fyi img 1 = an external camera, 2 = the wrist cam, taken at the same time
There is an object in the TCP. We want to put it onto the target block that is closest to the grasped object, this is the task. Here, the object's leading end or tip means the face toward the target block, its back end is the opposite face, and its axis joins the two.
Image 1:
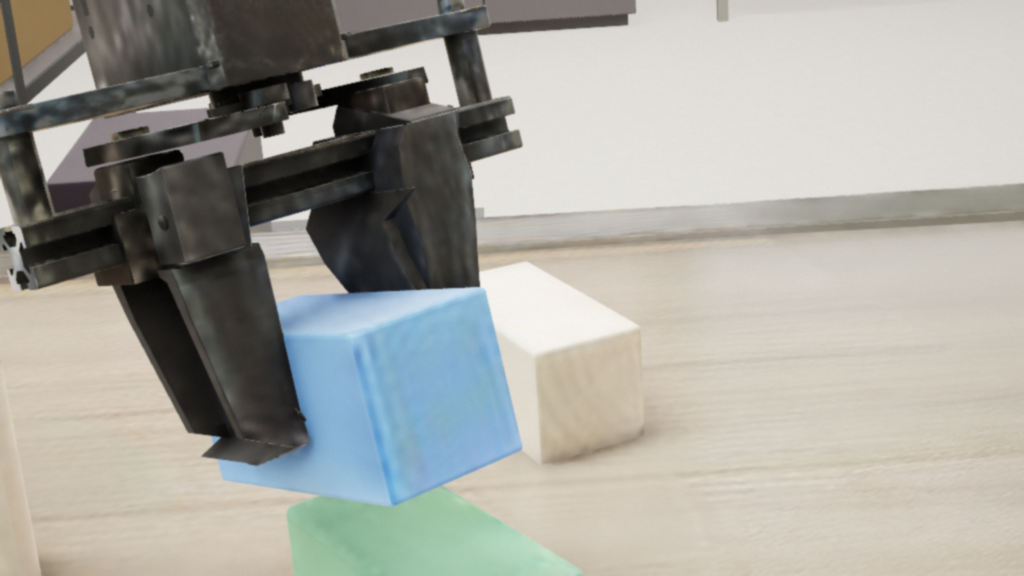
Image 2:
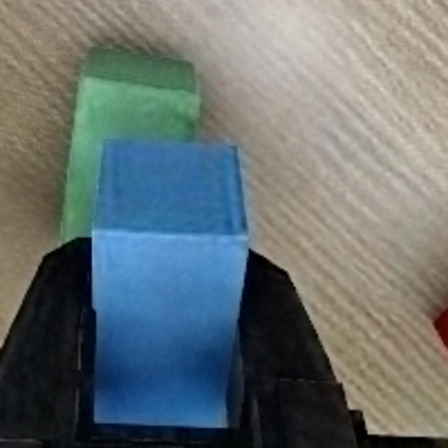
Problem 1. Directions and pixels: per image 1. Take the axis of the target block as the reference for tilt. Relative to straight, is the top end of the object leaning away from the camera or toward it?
It leans 12 degrees away from the camera.
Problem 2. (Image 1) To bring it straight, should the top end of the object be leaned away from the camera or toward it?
Lean it 12 degrees toward the camera.
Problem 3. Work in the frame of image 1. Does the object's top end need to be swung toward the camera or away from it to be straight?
The top end needs to be swung toward the camera.
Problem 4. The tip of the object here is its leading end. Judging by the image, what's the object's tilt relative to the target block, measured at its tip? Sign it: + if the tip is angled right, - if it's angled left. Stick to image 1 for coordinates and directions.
8°
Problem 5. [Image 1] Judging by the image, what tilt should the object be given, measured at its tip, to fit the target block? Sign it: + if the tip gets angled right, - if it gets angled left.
-8°
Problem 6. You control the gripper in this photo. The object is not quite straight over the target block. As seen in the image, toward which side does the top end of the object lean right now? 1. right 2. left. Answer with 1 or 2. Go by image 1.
2
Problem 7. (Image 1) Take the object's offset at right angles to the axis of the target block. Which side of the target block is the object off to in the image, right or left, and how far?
Left, 10 mm
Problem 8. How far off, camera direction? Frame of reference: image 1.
2 mm too close to the camera.
